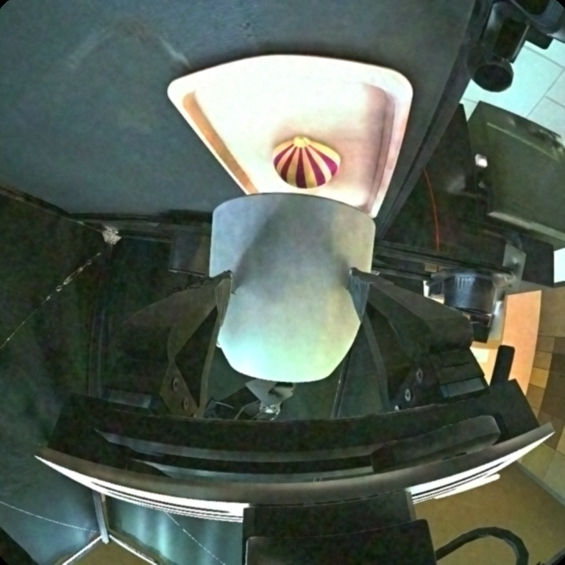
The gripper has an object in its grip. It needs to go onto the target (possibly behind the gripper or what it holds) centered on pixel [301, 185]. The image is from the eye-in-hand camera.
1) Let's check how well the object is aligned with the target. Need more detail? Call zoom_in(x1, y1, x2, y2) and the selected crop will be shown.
zoom_in(180, 90, 460, 370)
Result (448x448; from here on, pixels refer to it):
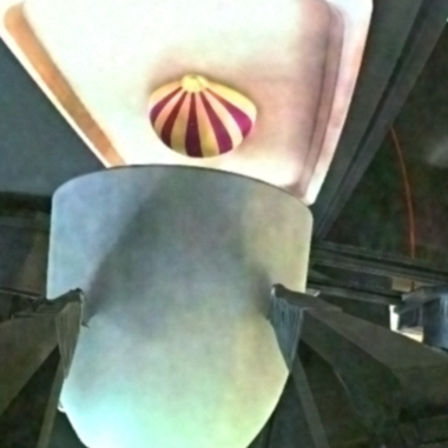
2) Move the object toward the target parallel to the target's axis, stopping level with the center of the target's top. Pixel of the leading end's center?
(193, 153)
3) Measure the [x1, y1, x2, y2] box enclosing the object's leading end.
[54, 160, 312, 245]
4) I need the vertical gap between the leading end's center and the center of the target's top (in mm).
33.1
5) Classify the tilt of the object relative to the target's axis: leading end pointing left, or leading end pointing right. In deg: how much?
5° left
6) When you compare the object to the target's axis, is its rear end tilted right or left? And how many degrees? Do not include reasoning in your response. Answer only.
5° right
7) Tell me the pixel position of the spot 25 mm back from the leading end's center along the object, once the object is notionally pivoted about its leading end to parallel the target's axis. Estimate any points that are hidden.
(173, 263)
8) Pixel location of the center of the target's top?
(194, 152)
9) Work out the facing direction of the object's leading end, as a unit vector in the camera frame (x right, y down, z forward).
[0.09, -0.99, 0.09]
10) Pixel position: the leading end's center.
(182, 214)
